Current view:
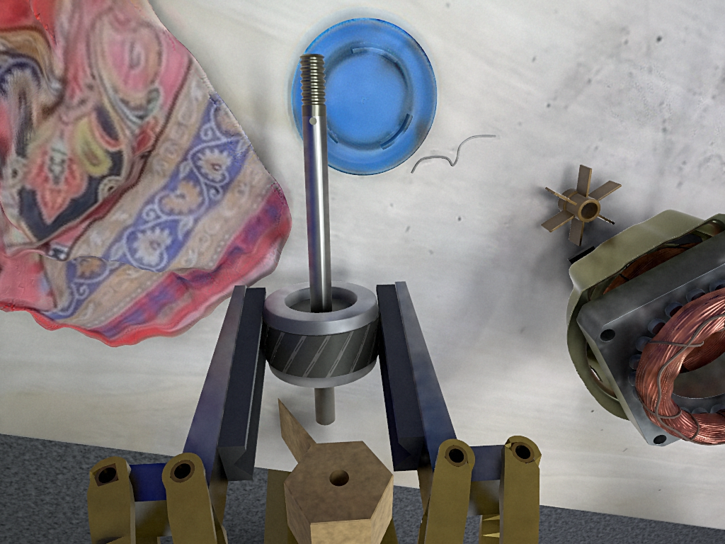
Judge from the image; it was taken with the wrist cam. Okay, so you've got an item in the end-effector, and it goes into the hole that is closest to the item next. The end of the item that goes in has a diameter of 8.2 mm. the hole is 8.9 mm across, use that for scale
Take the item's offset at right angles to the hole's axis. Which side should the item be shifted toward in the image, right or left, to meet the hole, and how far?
Right, 5 mm
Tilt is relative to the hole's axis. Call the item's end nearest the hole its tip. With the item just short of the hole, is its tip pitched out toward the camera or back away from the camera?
Out toward the camera
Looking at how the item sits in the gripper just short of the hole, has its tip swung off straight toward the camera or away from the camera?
Its tip has swung 8° toward the camera.
